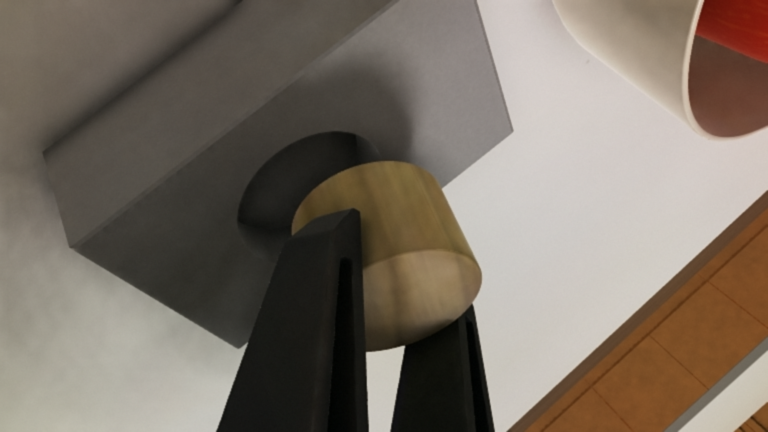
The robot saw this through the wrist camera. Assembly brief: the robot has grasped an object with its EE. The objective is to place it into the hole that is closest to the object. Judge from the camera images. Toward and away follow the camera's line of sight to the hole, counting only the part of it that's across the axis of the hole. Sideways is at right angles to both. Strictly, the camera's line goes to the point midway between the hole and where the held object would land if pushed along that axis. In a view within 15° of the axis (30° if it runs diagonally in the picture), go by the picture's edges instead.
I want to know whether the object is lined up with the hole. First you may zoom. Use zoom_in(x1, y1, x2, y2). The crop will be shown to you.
zoom_in(130, 0, 510, 380)
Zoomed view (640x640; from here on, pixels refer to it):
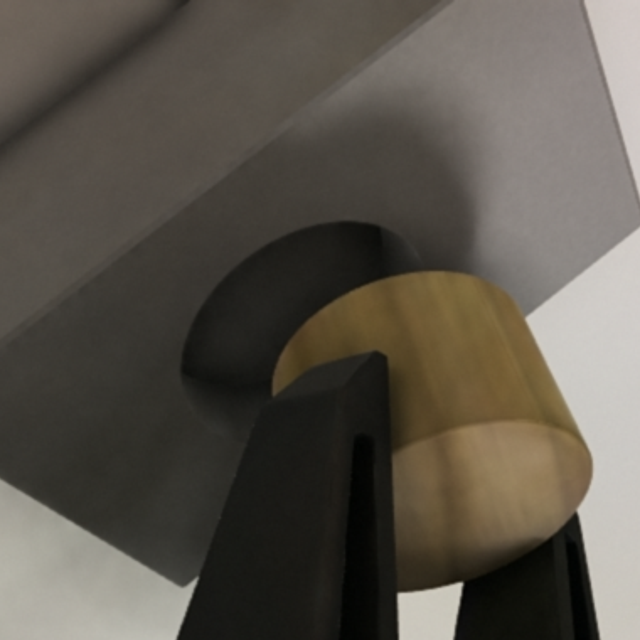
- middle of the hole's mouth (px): [312, 339]
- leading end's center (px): [401, 366]
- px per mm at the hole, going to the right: 8.0
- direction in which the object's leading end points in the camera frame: [-0.28, -0.73, 0.62]
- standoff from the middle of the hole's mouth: 11.9 mm
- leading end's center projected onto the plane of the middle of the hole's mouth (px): [355, 310]
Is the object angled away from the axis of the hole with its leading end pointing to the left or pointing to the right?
right
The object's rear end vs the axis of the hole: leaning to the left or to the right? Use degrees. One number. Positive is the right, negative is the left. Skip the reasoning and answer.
-15
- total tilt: 15°
